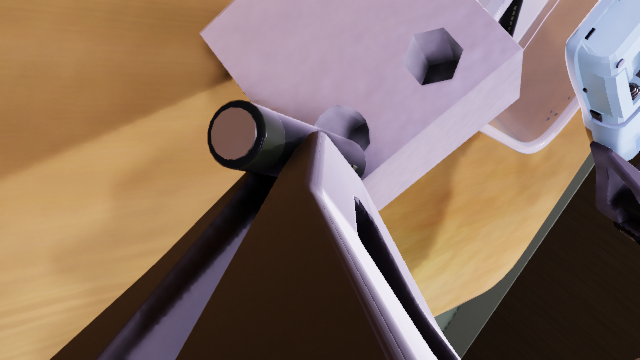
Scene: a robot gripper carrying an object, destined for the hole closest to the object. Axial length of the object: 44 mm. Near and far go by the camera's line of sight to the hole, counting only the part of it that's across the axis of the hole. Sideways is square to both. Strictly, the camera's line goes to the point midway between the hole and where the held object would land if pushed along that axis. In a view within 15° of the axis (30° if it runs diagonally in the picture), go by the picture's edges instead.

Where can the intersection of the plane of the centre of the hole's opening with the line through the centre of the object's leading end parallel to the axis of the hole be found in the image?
(348, 165)
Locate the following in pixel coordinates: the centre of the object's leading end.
(346, 164)
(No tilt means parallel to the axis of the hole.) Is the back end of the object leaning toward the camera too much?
No
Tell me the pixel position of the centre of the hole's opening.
(340, 135)
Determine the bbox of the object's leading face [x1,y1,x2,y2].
[325, 141, 368, 187]
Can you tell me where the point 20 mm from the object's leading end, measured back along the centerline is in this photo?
(305, 153)
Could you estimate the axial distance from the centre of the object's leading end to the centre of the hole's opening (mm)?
2
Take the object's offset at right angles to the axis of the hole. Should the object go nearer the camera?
No
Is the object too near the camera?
Yes
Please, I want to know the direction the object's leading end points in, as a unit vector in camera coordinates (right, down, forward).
[0.42, 0.08, 0.90]
